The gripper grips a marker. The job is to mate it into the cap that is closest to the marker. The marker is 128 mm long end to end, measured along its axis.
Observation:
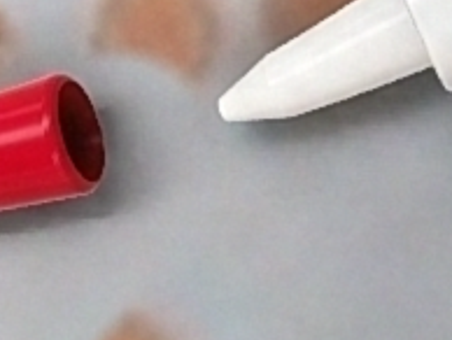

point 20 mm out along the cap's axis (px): (232, 85)
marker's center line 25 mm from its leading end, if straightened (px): (415, 40)
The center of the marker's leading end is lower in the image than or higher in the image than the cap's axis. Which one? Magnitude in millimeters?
lower, 3 mm
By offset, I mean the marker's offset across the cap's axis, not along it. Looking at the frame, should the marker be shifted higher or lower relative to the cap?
Higher
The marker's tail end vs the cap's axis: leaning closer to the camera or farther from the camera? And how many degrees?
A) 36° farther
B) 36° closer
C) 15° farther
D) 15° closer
D
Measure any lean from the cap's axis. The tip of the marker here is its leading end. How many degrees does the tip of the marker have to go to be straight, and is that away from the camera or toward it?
15°, toward the camera
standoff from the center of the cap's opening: 18 mm
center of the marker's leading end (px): (223, 110)
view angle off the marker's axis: 66°
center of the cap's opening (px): (82, 130)
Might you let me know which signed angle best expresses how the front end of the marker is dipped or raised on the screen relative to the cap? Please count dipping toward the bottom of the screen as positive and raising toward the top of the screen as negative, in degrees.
+5°
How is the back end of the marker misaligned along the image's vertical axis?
Tilted up
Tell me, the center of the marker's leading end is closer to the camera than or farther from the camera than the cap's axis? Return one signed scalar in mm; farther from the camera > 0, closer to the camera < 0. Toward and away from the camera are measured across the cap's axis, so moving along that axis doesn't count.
2
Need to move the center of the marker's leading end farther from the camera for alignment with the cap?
no
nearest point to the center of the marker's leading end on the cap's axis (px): (215, 91)
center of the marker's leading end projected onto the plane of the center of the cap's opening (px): (91, 148)
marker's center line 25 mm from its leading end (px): (410, 21)
